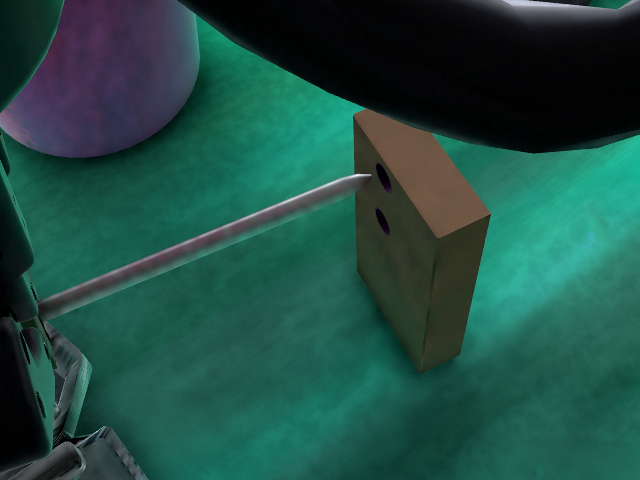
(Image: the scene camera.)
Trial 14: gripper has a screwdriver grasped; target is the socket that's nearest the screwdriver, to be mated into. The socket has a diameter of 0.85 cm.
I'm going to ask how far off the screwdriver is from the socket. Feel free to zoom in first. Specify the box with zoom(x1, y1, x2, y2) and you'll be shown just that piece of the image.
zoom(260, 110, 390, 240)
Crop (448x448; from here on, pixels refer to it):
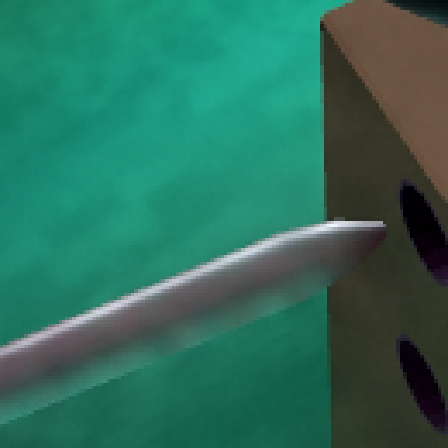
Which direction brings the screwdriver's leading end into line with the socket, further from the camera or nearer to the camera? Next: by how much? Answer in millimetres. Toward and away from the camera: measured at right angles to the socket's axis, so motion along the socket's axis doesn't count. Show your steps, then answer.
Leading end at (384, 228), socket at (426, 233)
Gap along the axis ≈ 2.7 mm
Pushed straight in, it lands at (414, 215)
Its miss has a component of 3.5 px further from the camera
Scale that way ≈ 3.61 px/mm
Offset = 3.5 / 3.61 = 1.0 mm
So: nearer, 1.0 mm
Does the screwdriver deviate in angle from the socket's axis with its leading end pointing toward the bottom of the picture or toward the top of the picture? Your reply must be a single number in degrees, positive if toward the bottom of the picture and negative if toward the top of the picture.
2
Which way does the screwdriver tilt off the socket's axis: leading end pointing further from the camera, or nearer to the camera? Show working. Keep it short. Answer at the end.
If it were straight, the screwdriver would be seen about 74° from end-on
It's seen about 81° from end-on
Its tail end leans 81 - 74 = 7° further from the camera, so its leading end points nearer to the camera
So: nearer
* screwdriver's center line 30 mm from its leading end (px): (39, 368)
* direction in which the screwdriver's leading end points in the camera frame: [0.92, -0.38, 0.07]
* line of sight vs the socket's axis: 73 degrees
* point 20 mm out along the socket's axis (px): (204, 333)
